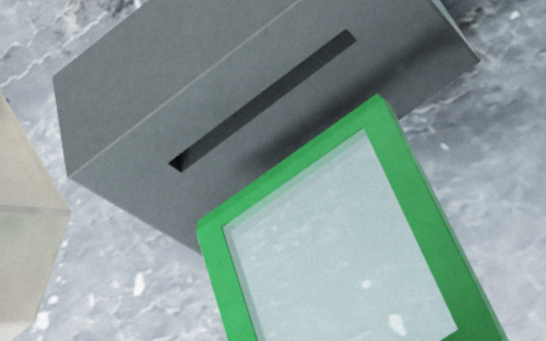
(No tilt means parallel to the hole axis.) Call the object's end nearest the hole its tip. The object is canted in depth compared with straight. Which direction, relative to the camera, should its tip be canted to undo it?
Away from the camera

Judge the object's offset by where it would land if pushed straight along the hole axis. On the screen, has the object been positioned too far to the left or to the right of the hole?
It has been positioned too far to the right.

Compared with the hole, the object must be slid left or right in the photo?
Left

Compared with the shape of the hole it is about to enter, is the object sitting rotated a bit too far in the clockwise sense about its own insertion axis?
No

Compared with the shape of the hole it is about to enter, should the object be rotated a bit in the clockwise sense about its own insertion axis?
Yes
